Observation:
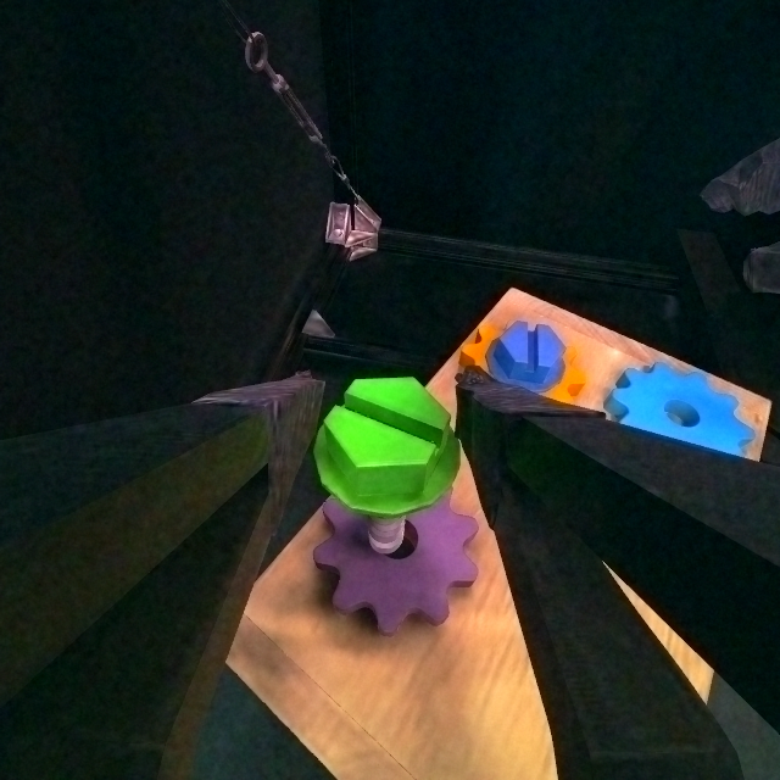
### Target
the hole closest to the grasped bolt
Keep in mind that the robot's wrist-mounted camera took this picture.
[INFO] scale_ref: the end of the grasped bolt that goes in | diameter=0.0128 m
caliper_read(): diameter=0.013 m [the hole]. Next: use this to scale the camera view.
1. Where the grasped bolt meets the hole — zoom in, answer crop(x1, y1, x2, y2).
crop(310, 460, 440, 590)
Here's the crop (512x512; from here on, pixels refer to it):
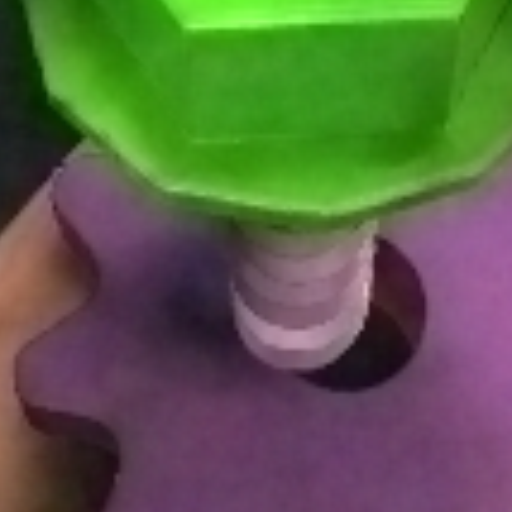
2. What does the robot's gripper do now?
Swing the grasped bolt's rear end 5 deg to the near side, pivoting on its leading end. Shift the grasped bolt 3.7 mm right and 1.4 mm to the far side. Then slide it straight in.
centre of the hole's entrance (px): (345, 307)
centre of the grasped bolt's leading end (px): (299, 306)
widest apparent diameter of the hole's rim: 164 px
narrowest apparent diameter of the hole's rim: 159 px
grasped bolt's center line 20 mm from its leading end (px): (301, 188)
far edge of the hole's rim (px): (350, 227)
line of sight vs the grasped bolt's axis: 23 deg
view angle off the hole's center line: 18 deg
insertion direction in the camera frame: [-0.02, 0.60, 0.80]
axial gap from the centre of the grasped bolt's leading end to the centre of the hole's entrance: 3.5 mm
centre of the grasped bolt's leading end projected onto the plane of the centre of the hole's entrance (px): (299, 319)
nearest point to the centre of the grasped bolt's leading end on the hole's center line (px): (346, 292)
